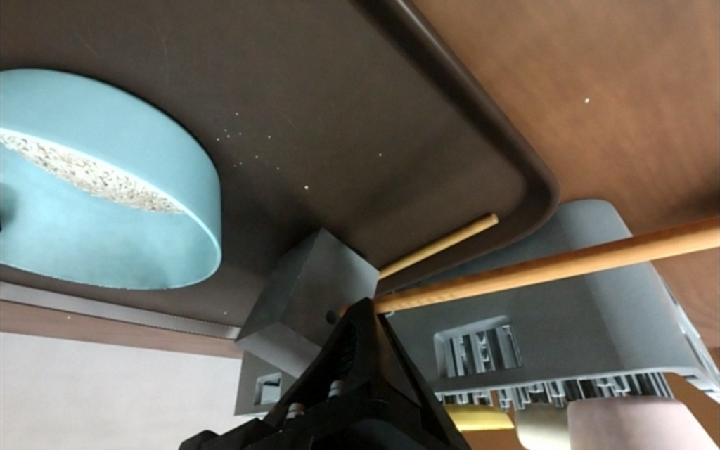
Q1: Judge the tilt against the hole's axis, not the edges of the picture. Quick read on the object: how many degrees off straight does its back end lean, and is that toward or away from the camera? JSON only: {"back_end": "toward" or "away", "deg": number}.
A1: {"back_end": "toward", "deg": 2}

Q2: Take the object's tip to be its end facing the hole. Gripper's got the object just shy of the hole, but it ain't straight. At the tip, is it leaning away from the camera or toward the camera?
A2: Away

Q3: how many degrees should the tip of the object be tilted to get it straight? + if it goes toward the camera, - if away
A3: +2°

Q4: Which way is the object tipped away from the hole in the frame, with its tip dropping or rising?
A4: rising
